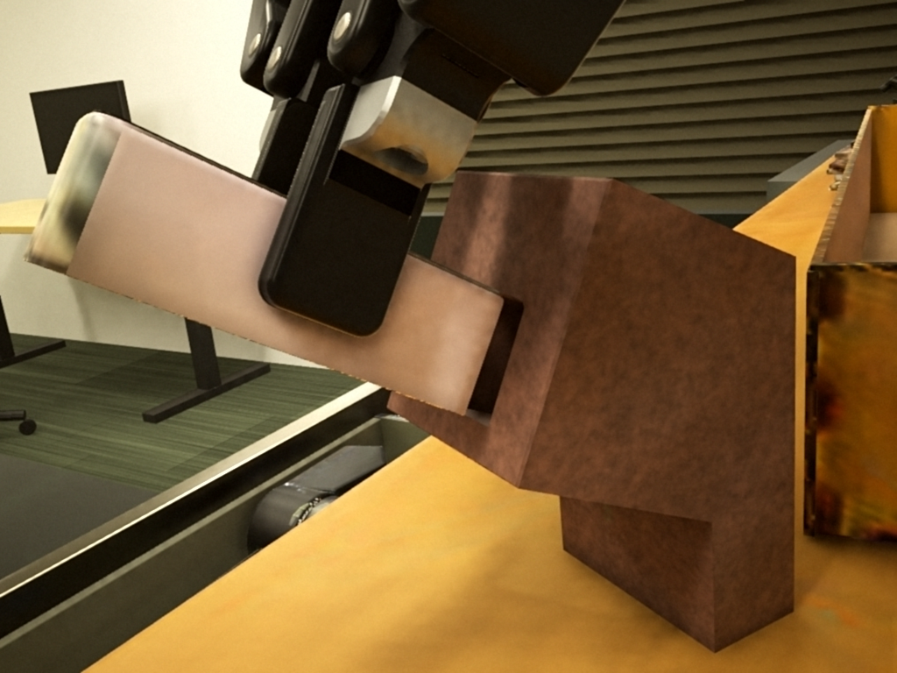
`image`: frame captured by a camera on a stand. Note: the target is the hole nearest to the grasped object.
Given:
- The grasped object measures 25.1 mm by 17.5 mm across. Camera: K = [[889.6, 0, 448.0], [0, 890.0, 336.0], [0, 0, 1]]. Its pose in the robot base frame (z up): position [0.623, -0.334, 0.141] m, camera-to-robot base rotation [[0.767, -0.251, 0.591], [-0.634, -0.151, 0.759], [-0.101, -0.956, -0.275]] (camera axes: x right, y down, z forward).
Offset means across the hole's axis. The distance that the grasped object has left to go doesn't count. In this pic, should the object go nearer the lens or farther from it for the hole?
Farther
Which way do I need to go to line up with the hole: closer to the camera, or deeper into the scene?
Deeper into the scene.
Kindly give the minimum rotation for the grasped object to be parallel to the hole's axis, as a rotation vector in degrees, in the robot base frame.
[-1, -6, 0]
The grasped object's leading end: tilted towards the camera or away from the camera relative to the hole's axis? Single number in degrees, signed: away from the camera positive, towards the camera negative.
0
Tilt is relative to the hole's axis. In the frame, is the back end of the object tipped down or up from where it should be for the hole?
up
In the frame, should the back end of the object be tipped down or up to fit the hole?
down
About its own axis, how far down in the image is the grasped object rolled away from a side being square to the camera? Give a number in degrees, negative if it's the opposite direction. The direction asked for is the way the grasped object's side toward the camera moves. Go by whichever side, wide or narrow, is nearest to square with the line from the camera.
-5
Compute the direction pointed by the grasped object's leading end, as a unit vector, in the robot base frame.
[0.83, -0.17, -0.53]
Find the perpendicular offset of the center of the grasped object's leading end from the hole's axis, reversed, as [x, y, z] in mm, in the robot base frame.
[0.5, 2.1, 0.2]
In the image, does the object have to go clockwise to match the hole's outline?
Yes.
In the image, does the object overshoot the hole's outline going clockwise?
No.
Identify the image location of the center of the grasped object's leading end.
(471,352)
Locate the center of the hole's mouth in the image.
(483,354)
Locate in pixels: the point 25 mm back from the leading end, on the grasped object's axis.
(364,309)
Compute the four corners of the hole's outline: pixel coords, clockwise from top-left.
(479,286), (527,299), (488,427), (444,403)
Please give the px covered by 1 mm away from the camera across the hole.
2.7
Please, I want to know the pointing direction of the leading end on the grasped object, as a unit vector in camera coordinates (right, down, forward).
[0.80, 0.33, 0.51]
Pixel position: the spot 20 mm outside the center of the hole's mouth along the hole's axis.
(399,331)
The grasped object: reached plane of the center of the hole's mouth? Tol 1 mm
No
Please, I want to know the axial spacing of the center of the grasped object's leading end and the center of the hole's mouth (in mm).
4.4
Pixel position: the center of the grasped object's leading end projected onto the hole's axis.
(465,349)
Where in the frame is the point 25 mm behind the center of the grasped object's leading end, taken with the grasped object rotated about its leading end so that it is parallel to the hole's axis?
(360,323)
